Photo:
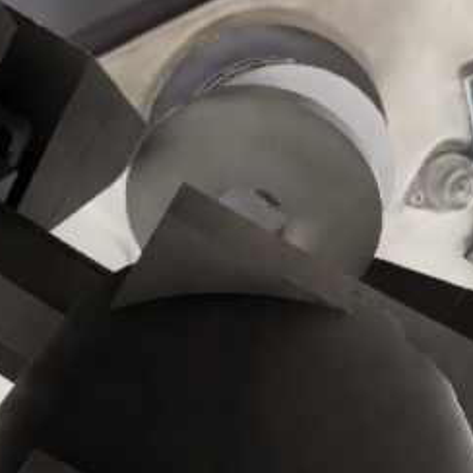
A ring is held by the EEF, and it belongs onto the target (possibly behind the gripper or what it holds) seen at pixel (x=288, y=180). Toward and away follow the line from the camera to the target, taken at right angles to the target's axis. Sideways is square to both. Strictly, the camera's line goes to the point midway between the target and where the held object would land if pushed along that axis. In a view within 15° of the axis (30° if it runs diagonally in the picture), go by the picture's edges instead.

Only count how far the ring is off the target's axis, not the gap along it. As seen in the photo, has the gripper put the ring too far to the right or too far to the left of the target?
It has put it too far to the left.
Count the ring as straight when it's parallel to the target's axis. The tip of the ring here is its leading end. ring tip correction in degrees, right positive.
-20
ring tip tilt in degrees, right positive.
20
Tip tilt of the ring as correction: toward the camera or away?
As correction, the tip should be tilted 2° away from the camera.
